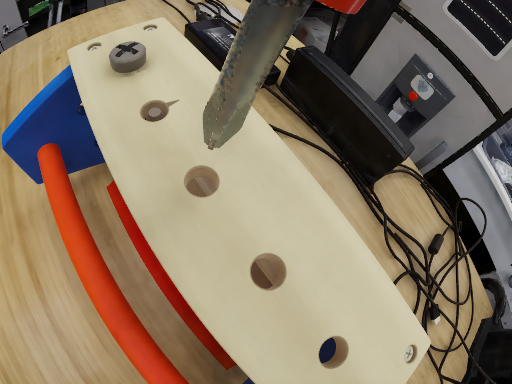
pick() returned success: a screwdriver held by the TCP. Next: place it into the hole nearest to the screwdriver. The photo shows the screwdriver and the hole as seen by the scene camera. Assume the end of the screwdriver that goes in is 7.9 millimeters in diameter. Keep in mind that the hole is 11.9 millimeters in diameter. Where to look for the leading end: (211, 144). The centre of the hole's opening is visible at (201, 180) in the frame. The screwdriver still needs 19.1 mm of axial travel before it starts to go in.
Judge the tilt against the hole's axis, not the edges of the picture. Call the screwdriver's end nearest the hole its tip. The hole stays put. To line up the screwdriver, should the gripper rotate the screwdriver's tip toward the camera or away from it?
Rotate the tip 3° away from the camera.
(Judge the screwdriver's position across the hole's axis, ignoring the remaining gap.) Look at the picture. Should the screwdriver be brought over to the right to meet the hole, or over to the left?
left
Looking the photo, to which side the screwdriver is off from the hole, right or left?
Right
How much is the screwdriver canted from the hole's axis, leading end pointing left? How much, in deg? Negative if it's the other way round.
9
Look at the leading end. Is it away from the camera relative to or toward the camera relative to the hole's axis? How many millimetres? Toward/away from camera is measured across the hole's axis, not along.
away, 3.2 mm
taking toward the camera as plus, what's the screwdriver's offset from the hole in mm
-3.2 mm
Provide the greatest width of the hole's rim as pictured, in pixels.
33 px
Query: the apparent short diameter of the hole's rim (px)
29 px
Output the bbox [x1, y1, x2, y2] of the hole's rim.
[185, 166, 218, 196]
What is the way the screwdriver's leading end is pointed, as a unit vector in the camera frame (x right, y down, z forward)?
[-0.39, 0.44, 0.81]
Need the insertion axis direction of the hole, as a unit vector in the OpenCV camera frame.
[-0.24, 0.40, 0.88]
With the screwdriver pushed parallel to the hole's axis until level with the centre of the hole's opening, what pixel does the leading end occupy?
(207, 173)
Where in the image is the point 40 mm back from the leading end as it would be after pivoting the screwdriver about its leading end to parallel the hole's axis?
(235, 25)
